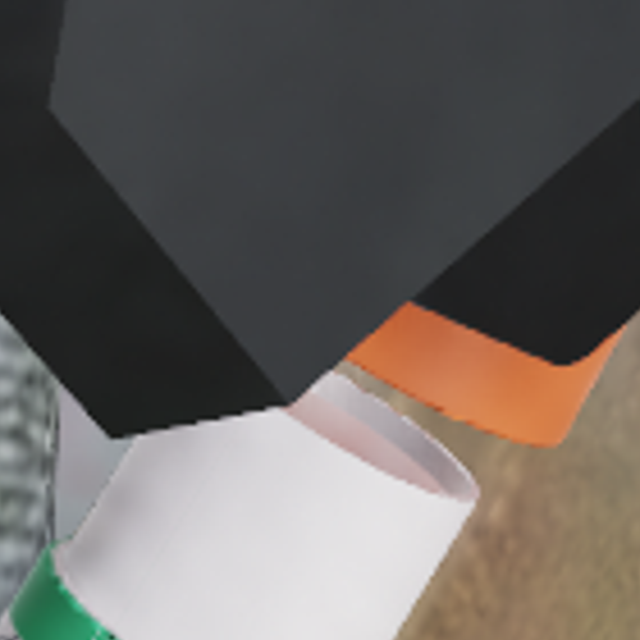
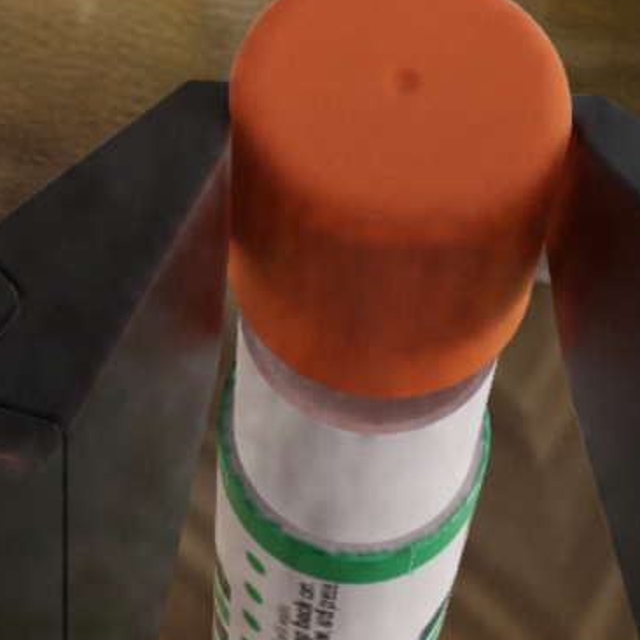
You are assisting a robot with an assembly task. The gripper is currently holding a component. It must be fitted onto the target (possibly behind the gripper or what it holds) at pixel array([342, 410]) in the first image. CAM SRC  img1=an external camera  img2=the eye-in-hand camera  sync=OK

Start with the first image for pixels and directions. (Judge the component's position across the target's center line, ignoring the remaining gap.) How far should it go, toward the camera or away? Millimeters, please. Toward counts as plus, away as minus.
+1 mm

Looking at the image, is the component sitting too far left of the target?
No

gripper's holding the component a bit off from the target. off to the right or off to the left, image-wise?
to the right

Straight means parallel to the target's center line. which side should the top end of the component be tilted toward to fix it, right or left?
right
